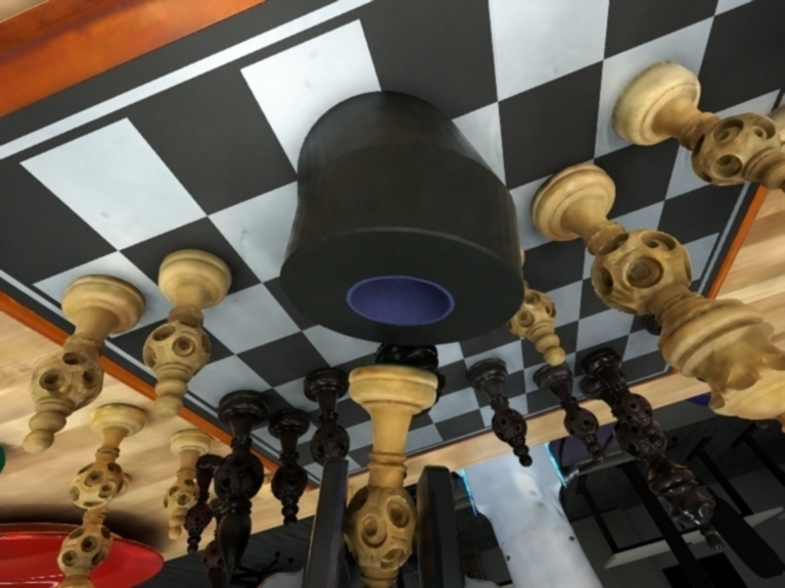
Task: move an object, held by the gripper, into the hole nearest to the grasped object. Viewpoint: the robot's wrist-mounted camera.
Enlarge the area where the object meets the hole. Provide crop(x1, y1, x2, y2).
crop(190, 158, 620, 588)
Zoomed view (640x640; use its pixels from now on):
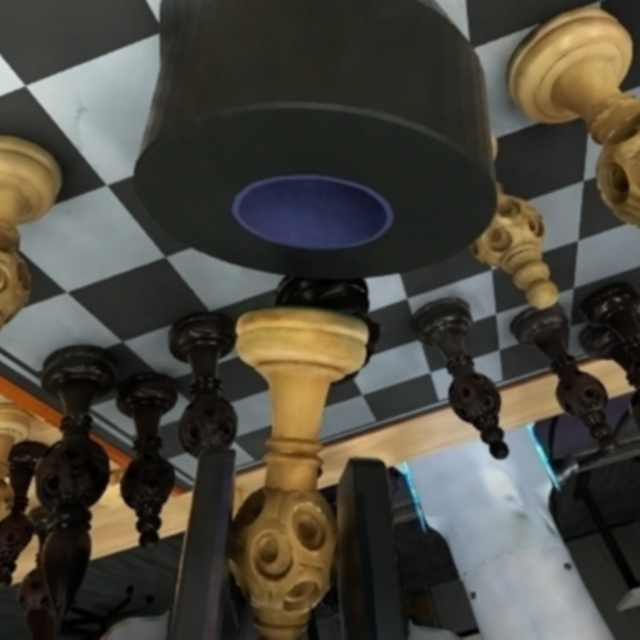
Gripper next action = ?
Tilt the object's tail end 3° to the near side, pivoting on its leading end. Shift the object 18.3 mm to the near side. Then slide it straight in.
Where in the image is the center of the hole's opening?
(311, 216)
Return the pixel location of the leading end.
(302, 321)
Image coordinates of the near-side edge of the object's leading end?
(304, 304)
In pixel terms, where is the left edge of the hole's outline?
(237, 210)
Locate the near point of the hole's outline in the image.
(314, 178)
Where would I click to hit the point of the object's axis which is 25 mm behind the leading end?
(295, 443)
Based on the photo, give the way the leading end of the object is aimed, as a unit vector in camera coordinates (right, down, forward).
[0.07, -0.90, 0.43]
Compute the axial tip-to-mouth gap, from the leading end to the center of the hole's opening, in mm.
17.0
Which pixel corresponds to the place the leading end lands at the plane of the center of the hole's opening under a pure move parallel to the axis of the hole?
(308, 251)
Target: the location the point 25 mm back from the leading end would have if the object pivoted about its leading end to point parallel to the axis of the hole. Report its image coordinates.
(293, 443)
